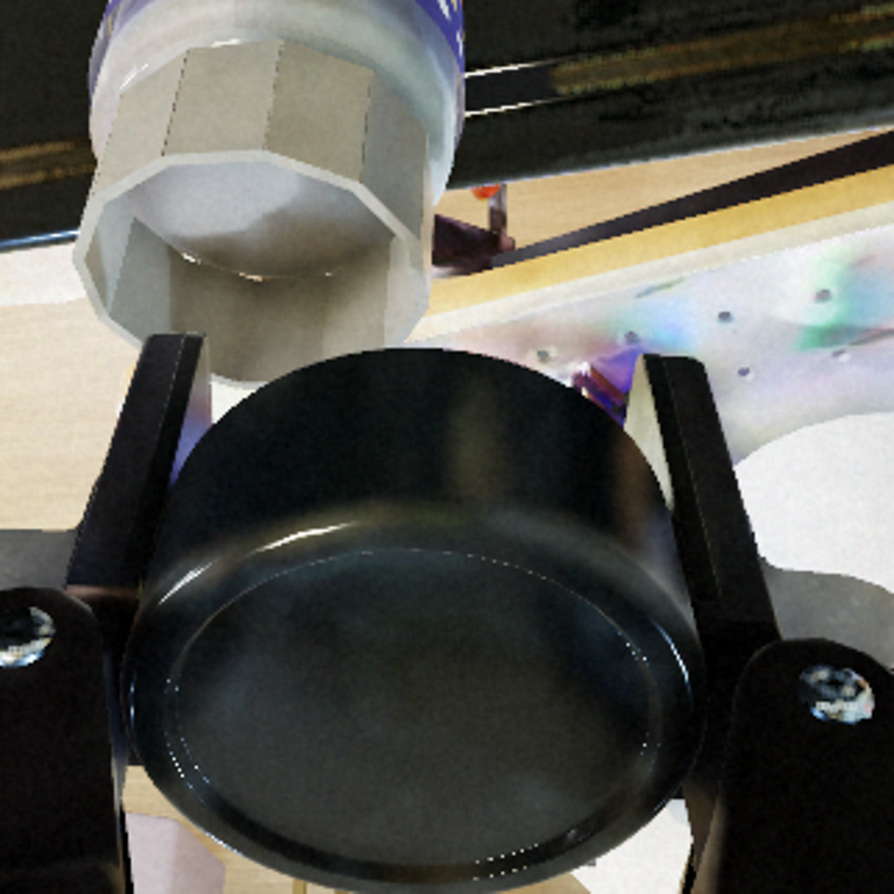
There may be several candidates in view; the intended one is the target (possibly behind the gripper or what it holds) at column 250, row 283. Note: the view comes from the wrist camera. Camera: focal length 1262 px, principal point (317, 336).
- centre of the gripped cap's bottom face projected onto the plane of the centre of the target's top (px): (430, 276)
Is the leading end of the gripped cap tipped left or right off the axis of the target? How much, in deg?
right, 1.3°
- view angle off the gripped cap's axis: 41.9°
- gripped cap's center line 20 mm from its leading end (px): (413, 723)
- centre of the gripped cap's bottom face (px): (418, 546)
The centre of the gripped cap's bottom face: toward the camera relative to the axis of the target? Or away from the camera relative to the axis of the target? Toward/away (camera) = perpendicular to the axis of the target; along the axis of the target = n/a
toward
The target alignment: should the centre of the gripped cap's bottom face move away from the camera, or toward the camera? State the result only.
away
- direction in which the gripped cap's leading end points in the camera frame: [0.09, -0.54, 0.84]
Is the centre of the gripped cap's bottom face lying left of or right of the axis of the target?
right
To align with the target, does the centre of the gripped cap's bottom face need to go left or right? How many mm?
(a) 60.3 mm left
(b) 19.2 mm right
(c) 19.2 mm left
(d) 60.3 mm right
c
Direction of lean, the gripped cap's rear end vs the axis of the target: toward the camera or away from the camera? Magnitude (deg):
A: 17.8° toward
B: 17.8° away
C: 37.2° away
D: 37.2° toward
A
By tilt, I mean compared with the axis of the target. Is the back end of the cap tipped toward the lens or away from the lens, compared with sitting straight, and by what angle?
Toward the lens, 17.8°
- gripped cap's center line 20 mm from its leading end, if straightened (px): (409, 765)
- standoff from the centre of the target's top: 32.9 mm
